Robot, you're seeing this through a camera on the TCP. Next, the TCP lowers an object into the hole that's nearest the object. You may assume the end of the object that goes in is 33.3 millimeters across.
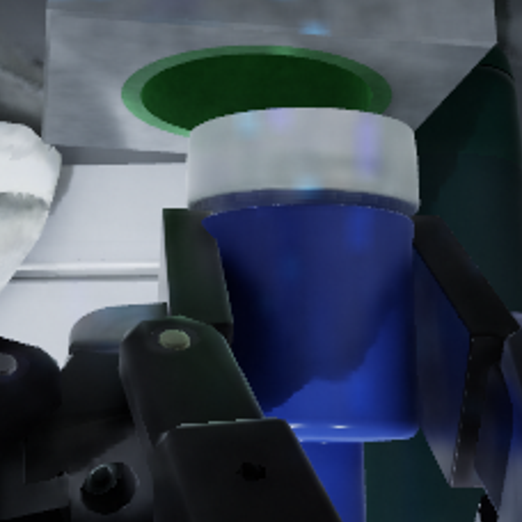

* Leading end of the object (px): (300, 138)
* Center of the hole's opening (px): (255, 99)
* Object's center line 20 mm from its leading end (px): (302, 274)
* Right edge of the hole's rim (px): (372, 98)
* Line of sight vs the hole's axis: 68°
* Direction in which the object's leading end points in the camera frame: [0.01, -0.96, 0.28]
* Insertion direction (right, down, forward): [0.03, -0.93, 0.36]
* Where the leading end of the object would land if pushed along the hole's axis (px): (299, 97)
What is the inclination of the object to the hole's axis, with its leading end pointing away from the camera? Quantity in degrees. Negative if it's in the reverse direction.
-5
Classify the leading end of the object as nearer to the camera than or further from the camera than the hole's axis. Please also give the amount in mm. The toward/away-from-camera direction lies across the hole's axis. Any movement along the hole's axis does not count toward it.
Nearer, 0.7 mm
